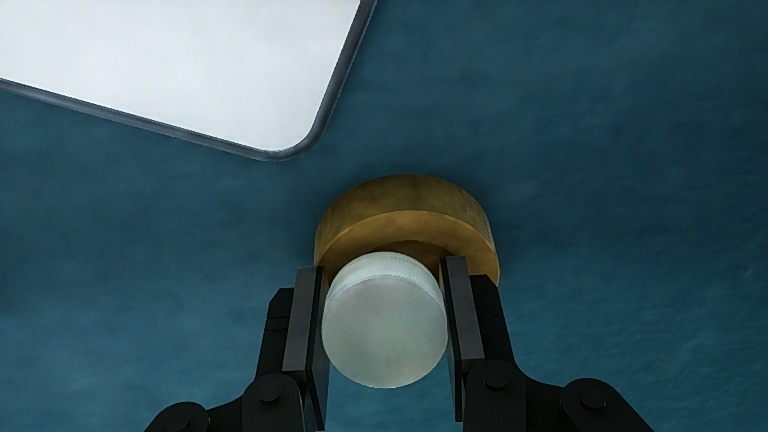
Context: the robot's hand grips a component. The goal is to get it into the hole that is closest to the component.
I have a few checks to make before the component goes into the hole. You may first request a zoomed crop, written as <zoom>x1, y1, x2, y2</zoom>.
<zoom>220, 140, 510, 430</zoom>
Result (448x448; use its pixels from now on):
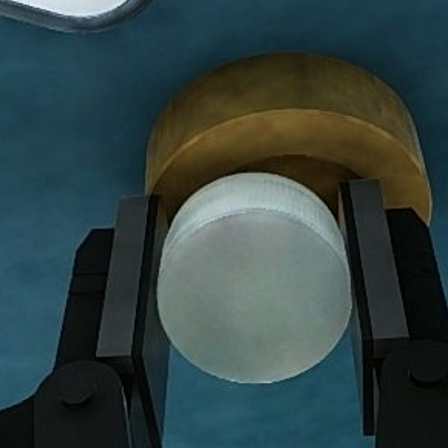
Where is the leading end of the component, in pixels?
(254,253)
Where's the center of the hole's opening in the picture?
(288,222)
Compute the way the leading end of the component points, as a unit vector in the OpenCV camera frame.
[0.00, -0.32, 0.95]
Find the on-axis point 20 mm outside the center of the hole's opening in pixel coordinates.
(296,310)
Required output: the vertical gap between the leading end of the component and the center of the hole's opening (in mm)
7.5
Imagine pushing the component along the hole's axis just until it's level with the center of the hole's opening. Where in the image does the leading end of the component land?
(252,222)
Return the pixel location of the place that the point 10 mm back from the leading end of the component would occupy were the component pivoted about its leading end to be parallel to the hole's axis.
(256,299)
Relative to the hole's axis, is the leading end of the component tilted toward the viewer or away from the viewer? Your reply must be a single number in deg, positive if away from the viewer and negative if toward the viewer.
21.5
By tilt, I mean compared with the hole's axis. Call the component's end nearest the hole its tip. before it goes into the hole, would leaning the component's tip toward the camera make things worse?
no
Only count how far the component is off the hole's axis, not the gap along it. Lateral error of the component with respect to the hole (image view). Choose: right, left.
Left
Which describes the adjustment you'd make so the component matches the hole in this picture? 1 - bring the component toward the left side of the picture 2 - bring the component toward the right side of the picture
2
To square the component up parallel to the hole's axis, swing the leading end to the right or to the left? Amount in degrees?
0.9 deg left
